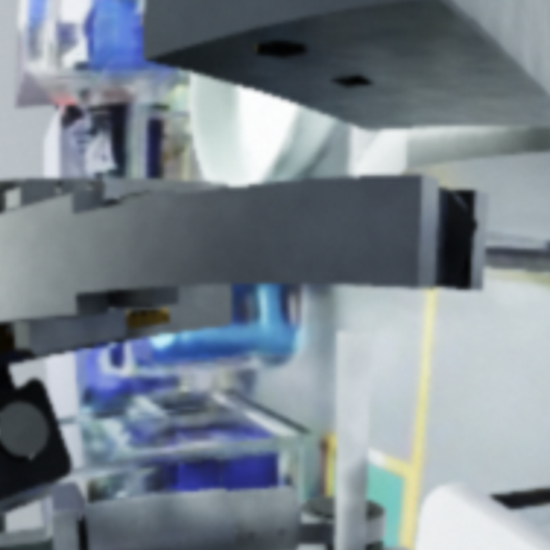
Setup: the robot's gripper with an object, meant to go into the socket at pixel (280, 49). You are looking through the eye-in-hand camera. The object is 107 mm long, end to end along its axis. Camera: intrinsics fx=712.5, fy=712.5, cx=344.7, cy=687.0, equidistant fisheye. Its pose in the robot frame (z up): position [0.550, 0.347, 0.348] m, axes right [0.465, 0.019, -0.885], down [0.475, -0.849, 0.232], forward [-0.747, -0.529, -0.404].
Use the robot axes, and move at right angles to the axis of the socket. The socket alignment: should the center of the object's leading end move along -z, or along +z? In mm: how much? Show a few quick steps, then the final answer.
Move right ≈ -8.8 mm, along [0.43, 0.00, -0.90]
Move to the far side ≈ 0.8 mm, along [-0.90, 0.00, -0.43]
z: -8.8 × -0.9 + 0.8 × -0.43 = 7.6 mm
Answer: 7.6 mm +z

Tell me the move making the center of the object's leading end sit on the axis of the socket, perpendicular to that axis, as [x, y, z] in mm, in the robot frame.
[-4.6, 0.0, 7.6]

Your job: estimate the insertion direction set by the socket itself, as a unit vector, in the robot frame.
[0.00, 1.00, 0.00]

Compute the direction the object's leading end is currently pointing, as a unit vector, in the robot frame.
[0.03, 1.00, 0.02]

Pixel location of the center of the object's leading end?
x=354, y=331

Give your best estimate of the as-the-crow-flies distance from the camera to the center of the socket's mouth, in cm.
9.0 cm

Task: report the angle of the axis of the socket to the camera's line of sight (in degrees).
71

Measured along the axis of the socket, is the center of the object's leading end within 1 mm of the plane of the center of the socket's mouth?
No

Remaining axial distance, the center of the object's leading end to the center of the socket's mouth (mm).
34.8 mm

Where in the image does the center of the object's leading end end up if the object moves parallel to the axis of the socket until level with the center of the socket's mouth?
x=360, y=47
